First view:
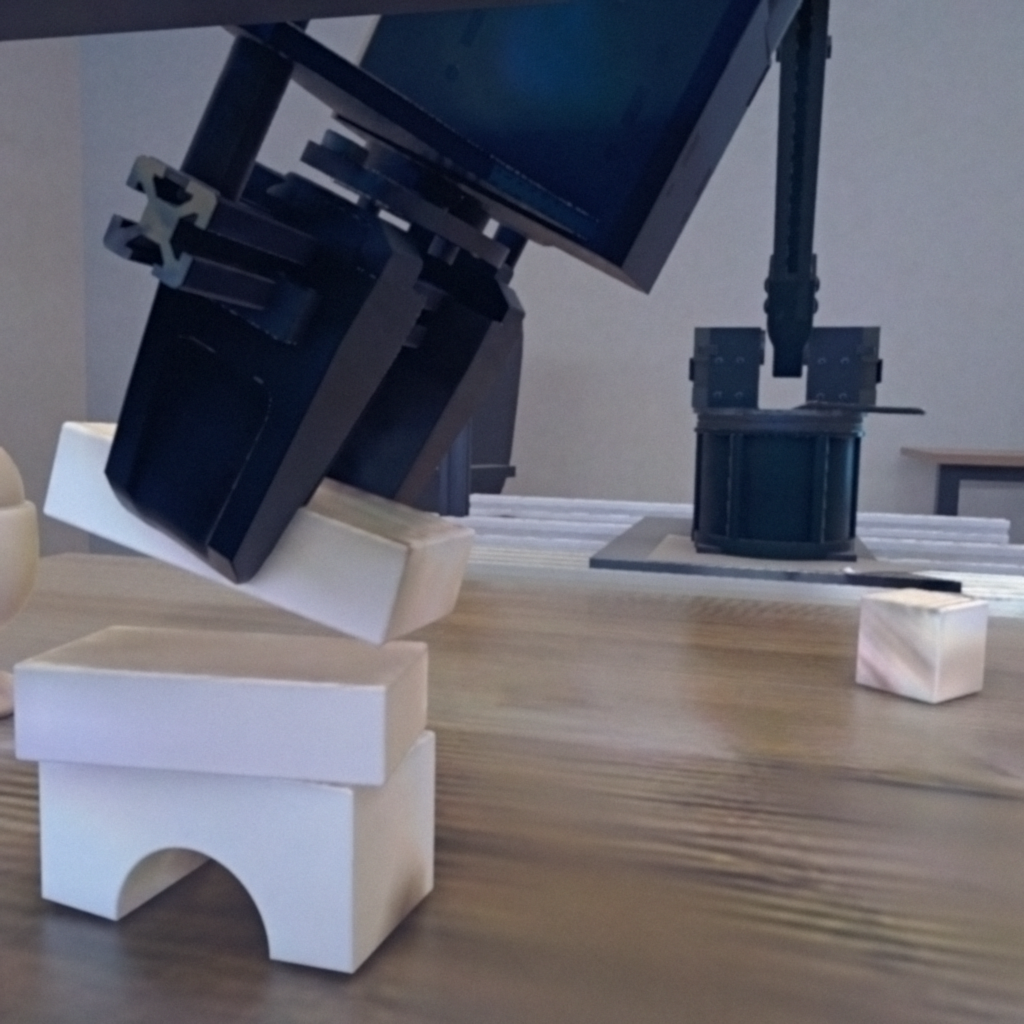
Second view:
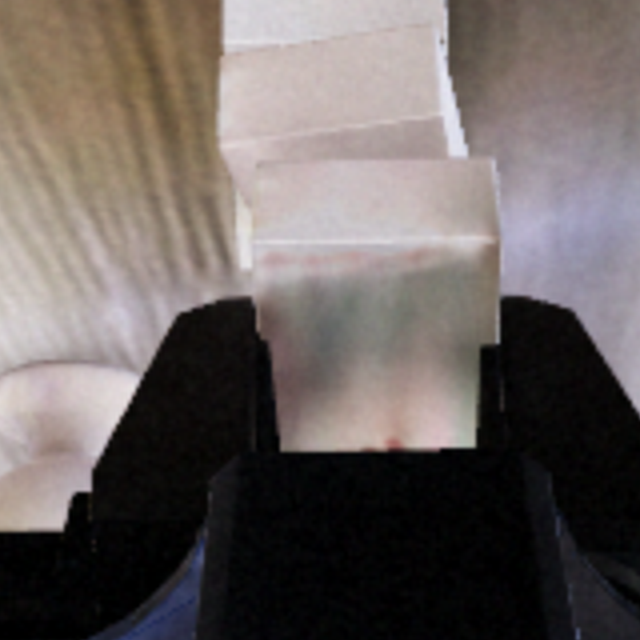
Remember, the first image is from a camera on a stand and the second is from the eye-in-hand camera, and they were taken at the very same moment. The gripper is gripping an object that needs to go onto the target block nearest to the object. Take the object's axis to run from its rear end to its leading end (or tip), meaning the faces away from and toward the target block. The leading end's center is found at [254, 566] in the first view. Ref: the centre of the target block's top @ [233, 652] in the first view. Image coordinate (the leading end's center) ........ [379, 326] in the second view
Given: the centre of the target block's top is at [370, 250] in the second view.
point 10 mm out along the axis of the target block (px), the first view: [233, 591]
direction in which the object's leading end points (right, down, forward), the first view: [-0.28, 0.95, 0.15]
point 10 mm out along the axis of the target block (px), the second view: [373, 312]
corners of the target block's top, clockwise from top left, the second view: [213, 147], [445, 114], [500, 334], [313, 355]
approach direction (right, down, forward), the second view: [0.00, -0.85, 0.53]
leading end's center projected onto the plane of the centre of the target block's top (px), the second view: [374, 233]
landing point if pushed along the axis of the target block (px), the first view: [254, 655]
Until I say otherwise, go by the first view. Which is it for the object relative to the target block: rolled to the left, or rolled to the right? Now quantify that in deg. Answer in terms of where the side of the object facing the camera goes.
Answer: left, 9.6 degrees
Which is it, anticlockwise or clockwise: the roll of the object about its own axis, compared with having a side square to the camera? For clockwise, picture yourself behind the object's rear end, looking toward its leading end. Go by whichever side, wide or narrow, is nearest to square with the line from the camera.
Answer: clockwise
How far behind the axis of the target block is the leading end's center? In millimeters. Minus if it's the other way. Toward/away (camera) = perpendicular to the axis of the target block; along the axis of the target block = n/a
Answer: -2.9
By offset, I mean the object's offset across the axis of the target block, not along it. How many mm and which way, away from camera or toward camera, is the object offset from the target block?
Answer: 2.9 mm toward the camera.
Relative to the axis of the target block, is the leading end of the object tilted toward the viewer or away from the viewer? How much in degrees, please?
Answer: away, 7.1 degrees
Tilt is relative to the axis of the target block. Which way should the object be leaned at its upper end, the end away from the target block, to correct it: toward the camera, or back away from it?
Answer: Back away from it
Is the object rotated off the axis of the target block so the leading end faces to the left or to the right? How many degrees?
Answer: left, 13.7 degrees
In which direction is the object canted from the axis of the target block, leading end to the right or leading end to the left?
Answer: left
